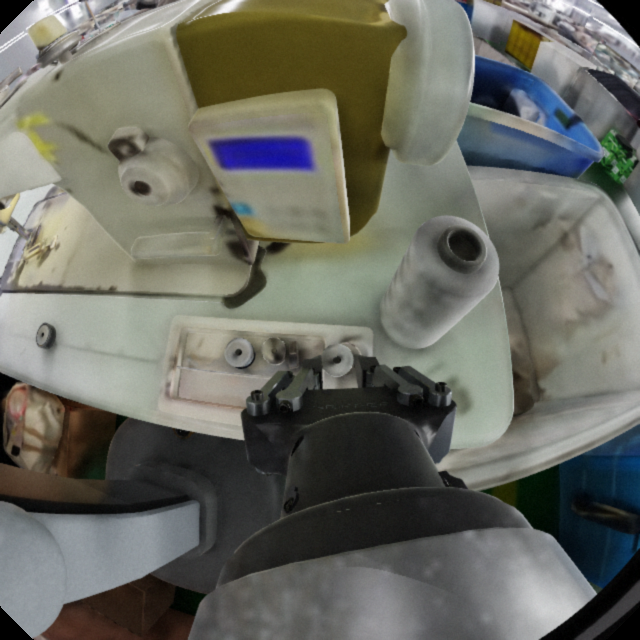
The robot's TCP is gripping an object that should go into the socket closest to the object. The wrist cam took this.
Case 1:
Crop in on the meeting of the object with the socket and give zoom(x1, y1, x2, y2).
zoom(290, 320, 390, 420)
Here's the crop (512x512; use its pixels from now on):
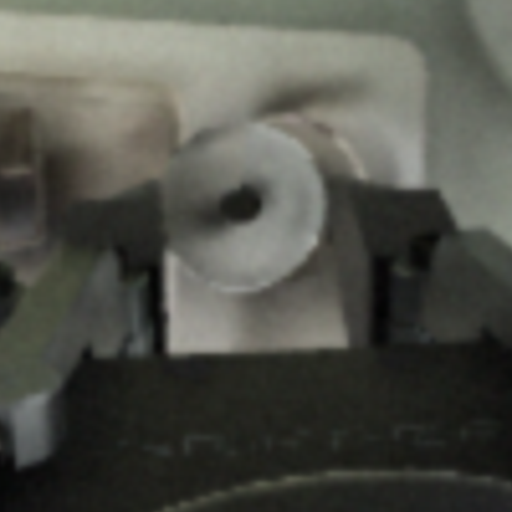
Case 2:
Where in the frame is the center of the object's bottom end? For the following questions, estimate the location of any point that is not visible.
(238, 210)
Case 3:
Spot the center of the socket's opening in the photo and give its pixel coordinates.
(283, 196)
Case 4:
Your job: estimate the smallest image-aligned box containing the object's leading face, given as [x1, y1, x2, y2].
[157, 131, 318, 290]
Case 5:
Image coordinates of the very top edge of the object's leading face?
(237, 130)
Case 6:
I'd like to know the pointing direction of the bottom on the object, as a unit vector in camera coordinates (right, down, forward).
[0.01, 0.23, 0.97]
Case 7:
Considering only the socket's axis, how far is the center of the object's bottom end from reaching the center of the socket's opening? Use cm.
Unclear when looking along the axis: about 0.00 to 1.90 cm. A look from the side would help.
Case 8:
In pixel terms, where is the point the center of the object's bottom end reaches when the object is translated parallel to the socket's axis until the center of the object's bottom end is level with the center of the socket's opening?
(237, 212)
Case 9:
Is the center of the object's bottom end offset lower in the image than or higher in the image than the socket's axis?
lower
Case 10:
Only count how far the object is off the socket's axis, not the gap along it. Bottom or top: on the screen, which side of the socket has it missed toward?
bottom
